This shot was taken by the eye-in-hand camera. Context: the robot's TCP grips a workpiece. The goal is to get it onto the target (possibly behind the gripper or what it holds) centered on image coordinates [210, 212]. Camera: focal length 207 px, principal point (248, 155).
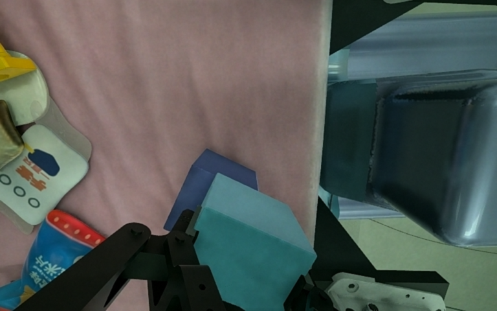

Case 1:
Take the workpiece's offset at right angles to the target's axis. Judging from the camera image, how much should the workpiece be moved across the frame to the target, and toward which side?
25.2 mm toward the left
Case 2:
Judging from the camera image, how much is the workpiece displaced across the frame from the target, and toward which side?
25.2 mm toward the right
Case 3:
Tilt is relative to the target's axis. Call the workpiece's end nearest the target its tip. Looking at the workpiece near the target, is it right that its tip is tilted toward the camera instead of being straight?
No
